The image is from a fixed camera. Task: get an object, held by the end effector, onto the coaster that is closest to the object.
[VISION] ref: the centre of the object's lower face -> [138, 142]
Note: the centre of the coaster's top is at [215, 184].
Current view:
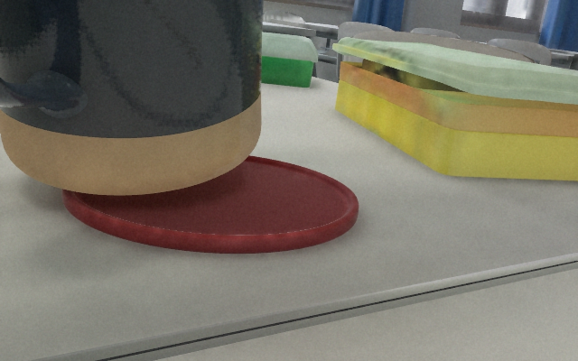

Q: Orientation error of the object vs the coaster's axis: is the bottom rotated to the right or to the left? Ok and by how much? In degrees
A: 5 degrees right
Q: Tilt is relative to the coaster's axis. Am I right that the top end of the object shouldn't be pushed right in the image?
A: No
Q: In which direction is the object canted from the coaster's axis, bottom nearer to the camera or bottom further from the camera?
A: further
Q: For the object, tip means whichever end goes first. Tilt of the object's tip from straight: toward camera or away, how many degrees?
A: Away, 11°
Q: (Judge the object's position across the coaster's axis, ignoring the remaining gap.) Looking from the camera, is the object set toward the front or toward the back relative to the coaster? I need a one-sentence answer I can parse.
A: It is set toward the back.
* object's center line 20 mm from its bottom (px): [133, 82]
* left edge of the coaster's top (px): [63, 176]
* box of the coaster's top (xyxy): [61, 150, 357, 237]
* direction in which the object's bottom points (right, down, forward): [-0.04, 0.89, 0.46]
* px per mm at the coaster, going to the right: 3.2
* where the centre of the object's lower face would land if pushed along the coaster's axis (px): [136, 170]
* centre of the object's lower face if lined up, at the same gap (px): [217, 155]
